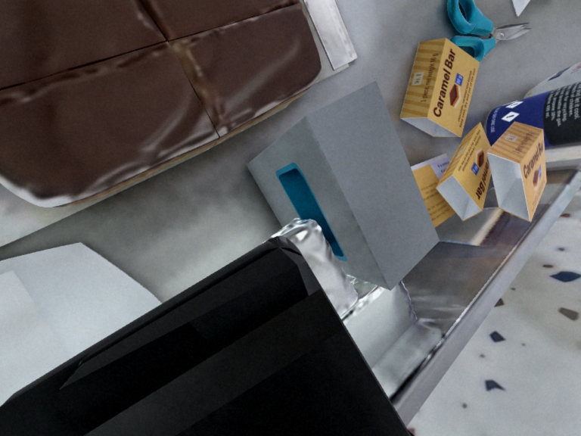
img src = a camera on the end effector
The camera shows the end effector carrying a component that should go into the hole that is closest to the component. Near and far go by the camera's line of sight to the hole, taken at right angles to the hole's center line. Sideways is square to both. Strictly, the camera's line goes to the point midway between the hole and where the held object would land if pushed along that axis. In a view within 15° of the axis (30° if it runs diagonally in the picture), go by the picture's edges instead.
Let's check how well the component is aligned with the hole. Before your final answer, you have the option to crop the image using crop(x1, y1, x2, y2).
crop(230, 120, 480, 370)
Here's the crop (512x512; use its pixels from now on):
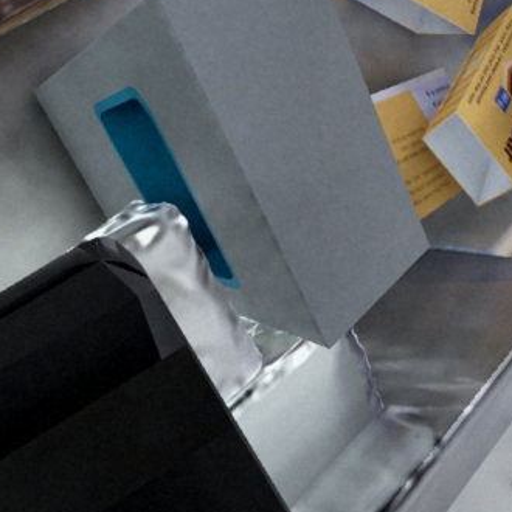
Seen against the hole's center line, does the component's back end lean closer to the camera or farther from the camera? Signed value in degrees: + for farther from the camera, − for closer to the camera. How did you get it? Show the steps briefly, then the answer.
If it were straight, the component would be seen about 68° from end-on
It's seen about 70° from end-on
Its back end leans 70 - 68 = 2° farther from the camera, so its leading end points closer to the camera
Answer: +2
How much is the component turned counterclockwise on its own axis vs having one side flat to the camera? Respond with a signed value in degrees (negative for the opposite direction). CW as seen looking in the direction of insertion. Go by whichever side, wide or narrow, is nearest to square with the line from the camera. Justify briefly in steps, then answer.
Across its leading end, its midline runs from (160, 198) to (243, 347)
Square to the camera, that would run from (145, 206) to (268, 354)
So it's rolled about 30° clockwise
Answer: -30
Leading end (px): (204, 276)
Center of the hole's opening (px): (164, 194)
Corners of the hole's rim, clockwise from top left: (97, 113), (139, 95), (237, 282), (182, 267)
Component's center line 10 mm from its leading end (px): (178, 298)
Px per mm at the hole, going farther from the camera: 1.4
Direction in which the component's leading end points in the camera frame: [0.78, -0.55, 0.31]
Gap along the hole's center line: 5.0 mm
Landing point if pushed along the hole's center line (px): (216, 266)
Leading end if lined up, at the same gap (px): (151, 203)
